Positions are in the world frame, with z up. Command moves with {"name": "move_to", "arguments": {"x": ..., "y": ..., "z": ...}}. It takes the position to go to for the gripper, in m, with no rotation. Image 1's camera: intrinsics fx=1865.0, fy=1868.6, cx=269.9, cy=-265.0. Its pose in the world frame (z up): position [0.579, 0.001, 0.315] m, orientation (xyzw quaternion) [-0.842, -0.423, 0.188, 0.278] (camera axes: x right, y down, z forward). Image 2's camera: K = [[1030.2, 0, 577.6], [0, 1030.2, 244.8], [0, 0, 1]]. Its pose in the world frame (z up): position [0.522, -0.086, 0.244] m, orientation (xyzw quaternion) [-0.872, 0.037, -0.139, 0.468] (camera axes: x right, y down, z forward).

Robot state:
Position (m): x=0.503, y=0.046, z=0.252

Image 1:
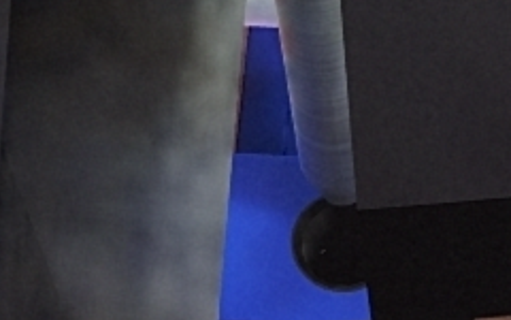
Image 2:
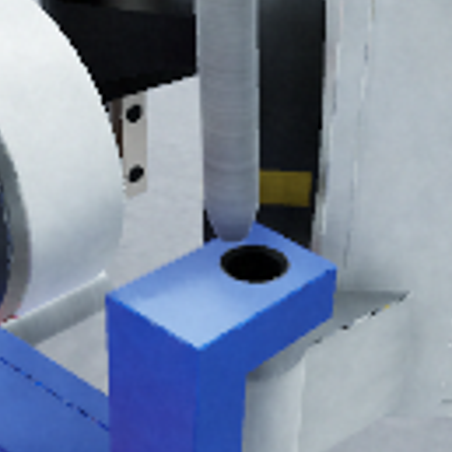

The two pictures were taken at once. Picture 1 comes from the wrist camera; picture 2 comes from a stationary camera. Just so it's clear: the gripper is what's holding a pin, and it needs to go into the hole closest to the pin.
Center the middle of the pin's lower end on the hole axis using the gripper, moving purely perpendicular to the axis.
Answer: {"name": "move_to", "arguments": {"x": 0.506, "y": 0.044, "z": 0.252}}
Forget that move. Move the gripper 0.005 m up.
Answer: {"name": "move_to", "arguments": {"x": 0.503, "y": 0.046, "z": 0.257}}
